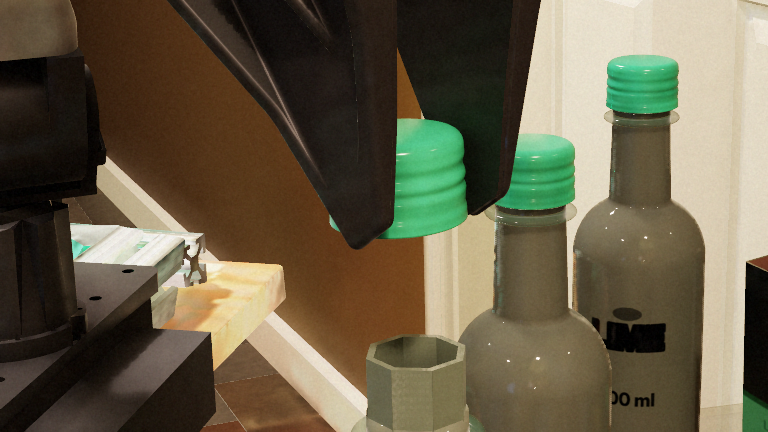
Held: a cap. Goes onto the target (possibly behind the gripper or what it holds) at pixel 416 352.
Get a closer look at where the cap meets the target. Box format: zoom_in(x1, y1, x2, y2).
zoom_in(210, 62, 580, 432)
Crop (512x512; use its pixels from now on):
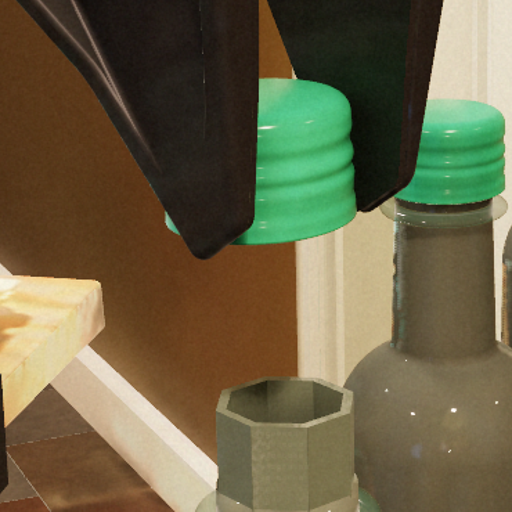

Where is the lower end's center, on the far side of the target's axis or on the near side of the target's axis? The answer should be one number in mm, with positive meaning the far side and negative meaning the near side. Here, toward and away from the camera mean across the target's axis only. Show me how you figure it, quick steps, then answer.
Lower end at (261, 217), target at (285, 401)
Gap along the axis ≈ 29.8 mm
Pushed straight on, it lands at (266, 423)
Its miss has a component of 22.0 px to the near side
Scale that way ≈ 2.71 px/mm
Offset = 22.0 / 2.71 = 8.1 mm
Final answer: -8.1

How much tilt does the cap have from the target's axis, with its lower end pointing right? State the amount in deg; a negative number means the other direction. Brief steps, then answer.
Lower end at (261, 217)
10 mm back along its center line: (257, 145)
If it were straight, that would be at (259, 145)
The difference has a component of 2.1 px left
At about 7.54 px/mm, that's 2.1 / 7.54 = 0.3 mm
Its top leans asin(0.3 / 10) = 2° that way, so its lower end points right
Final answer: 2

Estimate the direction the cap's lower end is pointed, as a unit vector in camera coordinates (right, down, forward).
[0.05, 0.96, 0.28]

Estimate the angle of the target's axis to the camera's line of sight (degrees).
68°

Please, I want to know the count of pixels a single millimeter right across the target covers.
7.1

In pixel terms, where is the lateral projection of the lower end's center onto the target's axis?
(280, 199)
